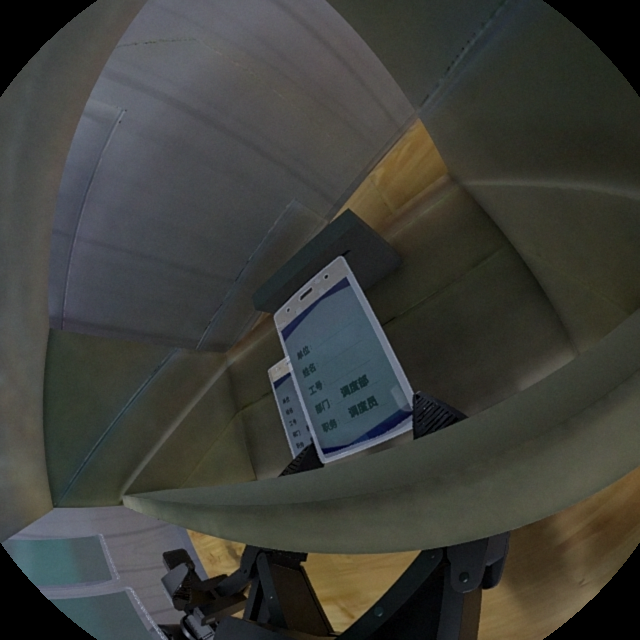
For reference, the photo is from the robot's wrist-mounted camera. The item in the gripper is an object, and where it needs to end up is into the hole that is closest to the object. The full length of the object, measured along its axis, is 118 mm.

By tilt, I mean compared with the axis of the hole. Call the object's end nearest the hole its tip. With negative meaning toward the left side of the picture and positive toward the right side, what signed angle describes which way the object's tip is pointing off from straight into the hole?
-2°

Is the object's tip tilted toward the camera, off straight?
No.

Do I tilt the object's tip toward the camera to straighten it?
Yes.

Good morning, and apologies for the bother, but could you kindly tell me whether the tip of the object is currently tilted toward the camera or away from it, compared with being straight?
Away

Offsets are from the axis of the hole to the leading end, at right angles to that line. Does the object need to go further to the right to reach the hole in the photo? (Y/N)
Y

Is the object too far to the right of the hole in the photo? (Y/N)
N

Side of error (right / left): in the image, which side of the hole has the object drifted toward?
Left

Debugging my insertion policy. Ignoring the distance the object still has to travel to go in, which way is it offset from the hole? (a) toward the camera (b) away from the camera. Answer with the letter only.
a

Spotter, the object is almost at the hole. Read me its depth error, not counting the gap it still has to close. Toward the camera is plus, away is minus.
+9.3 mm
